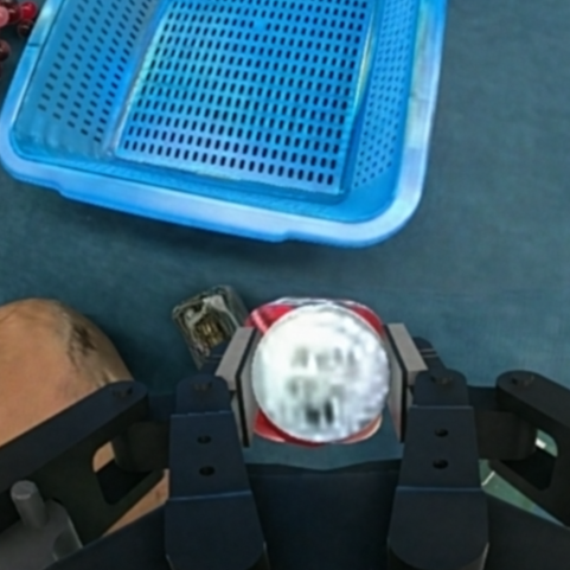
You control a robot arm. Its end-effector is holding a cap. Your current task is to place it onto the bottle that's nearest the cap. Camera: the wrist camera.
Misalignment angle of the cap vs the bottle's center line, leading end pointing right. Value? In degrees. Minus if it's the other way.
0

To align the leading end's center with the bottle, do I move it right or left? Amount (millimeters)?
Left, 4.2 mm

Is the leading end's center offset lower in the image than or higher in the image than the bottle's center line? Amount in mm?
Higher, 11.7 mm

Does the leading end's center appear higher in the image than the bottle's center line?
Yes
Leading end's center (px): (322, 367)
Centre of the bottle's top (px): (309, 398)
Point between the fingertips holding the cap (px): (321, 361)

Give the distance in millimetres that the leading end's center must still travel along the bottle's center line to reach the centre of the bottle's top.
Can't tell exactly when looking along the axis: about 0 to 10 mm. A side view would help.
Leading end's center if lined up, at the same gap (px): (308, 402)
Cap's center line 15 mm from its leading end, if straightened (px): (321, 376)
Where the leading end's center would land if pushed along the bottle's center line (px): (322, 364)
